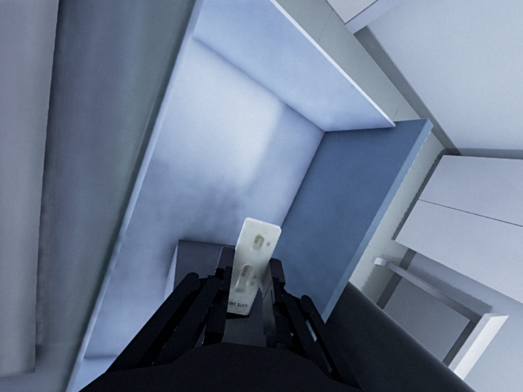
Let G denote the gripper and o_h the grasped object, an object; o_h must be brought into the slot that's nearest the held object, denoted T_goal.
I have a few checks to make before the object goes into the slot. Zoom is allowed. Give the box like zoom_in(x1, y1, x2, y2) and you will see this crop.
zoom_in(150, 170, 330, 350)
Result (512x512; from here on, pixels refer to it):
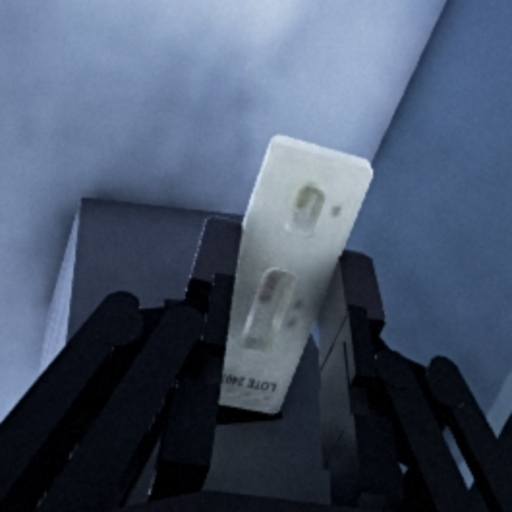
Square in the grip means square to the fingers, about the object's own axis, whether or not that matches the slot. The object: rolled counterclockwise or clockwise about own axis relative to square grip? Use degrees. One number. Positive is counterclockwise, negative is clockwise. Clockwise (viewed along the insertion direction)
0
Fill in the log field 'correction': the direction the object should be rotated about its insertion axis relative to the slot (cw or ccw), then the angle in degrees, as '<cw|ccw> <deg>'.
ccw 17
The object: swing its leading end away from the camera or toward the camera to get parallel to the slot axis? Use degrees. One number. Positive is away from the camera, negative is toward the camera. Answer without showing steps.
-3
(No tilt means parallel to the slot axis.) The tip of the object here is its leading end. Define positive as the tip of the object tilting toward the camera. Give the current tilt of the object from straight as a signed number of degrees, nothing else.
-3
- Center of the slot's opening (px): (231, 408)
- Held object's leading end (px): (233, 398)
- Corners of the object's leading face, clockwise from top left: (188, 380), (277, 397), (277, 416), (185, 399)
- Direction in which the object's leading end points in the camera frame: [-0.32, 0.92, 0.22]
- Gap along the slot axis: 2.8 mm
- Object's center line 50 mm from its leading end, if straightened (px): (299, 218)
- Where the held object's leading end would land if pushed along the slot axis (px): (229, 407)
